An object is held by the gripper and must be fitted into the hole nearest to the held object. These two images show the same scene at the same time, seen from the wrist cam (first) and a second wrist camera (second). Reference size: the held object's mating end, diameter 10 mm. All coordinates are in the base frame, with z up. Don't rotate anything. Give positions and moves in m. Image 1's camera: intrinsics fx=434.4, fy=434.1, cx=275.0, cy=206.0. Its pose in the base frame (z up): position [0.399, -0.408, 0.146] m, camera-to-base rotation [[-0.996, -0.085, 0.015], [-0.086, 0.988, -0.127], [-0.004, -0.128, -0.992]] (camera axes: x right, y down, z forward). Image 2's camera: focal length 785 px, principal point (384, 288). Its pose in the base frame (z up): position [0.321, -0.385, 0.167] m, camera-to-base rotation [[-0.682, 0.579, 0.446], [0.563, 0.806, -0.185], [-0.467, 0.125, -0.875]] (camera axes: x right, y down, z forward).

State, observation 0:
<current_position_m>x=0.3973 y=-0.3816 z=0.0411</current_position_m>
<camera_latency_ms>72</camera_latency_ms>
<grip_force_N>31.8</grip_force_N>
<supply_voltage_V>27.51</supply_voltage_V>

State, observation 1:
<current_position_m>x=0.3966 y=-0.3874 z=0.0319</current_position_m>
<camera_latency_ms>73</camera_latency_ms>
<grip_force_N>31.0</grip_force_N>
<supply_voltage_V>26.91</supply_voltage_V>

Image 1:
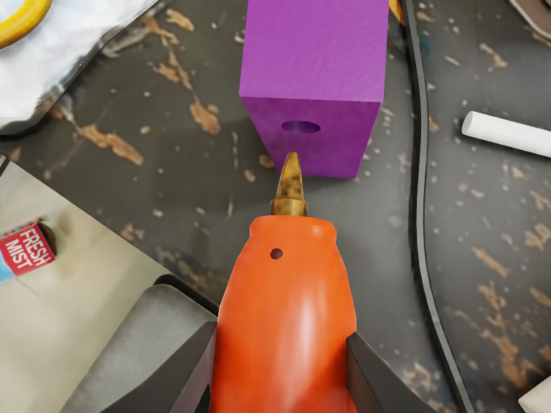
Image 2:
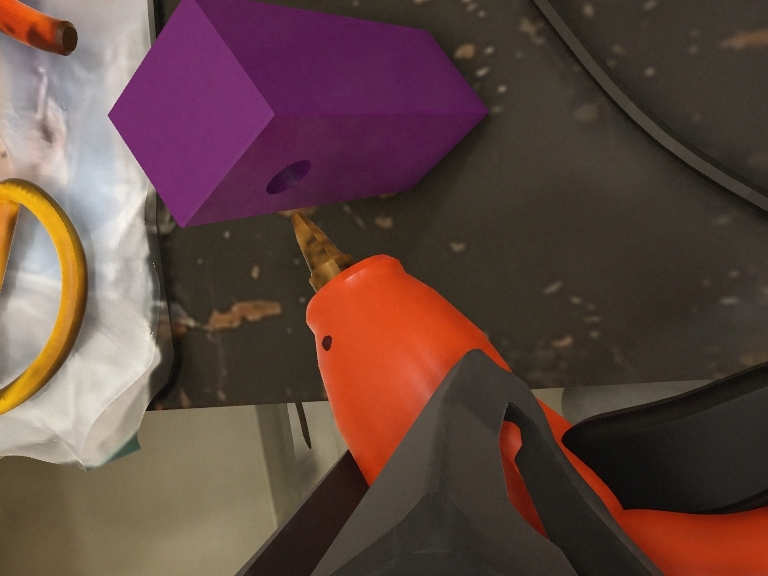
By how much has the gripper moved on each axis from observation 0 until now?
x=-0.0007 y=-0.0058 z=-0.0092
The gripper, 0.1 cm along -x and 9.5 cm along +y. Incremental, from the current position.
x=-0.0010 y=0.0950 z=0.0000
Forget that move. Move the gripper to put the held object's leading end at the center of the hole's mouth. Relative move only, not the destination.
x=-0.0017 y=-0.0087 z=-0.0037
